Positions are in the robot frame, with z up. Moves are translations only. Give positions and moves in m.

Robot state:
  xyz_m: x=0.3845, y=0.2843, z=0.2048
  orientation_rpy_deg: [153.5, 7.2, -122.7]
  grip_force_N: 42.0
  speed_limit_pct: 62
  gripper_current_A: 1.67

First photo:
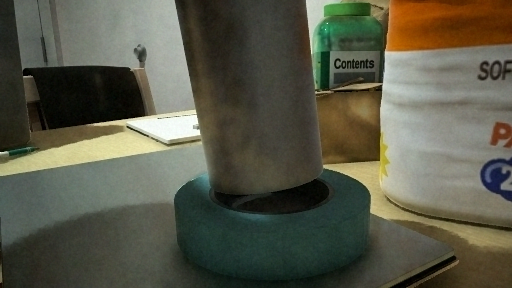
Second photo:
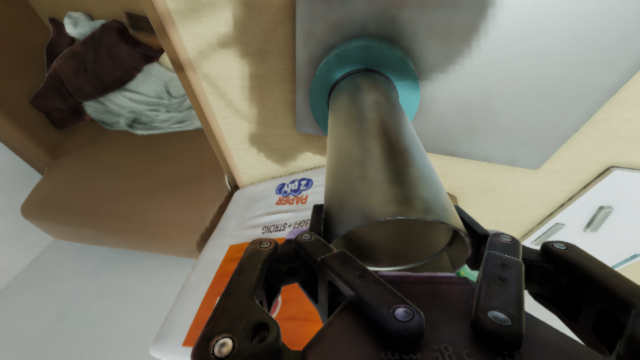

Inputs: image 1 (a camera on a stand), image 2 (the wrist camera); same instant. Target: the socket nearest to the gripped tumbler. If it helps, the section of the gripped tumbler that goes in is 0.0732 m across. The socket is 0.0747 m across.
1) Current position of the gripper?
x=0.3845, y=0.2843, z=0.2048

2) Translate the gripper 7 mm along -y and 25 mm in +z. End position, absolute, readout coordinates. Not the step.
x=0.3845, y=0.2773, z=0.2298
